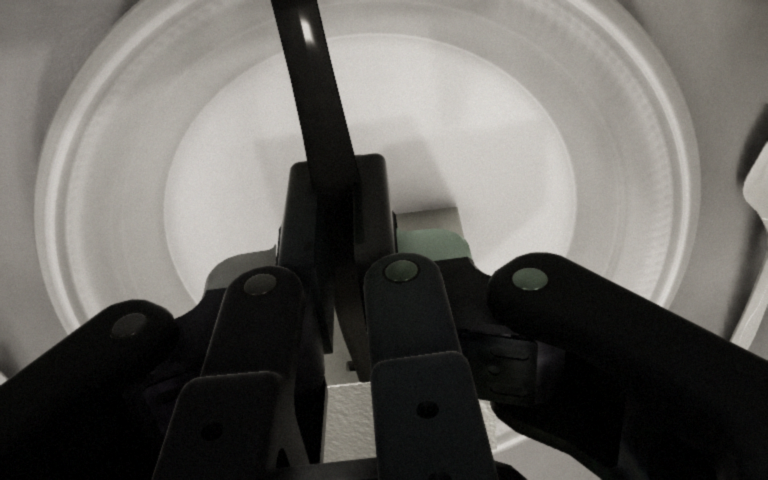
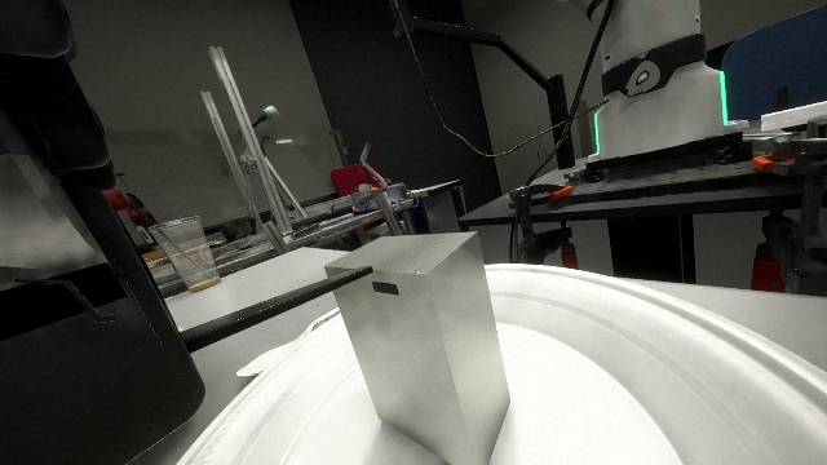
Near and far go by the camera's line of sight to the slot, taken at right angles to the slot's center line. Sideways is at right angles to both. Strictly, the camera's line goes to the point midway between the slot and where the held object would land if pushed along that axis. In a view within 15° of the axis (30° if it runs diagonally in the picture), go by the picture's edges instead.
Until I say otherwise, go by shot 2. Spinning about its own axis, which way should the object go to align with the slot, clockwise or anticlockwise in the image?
It should go clockwise.
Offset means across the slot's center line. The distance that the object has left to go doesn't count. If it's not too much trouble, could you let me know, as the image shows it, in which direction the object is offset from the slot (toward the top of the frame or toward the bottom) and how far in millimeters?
Toward the top of the frame, 8.2 mm
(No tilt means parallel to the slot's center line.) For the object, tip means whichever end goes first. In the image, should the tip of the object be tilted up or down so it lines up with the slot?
up
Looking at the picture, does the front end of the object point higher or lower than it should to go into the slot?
lower
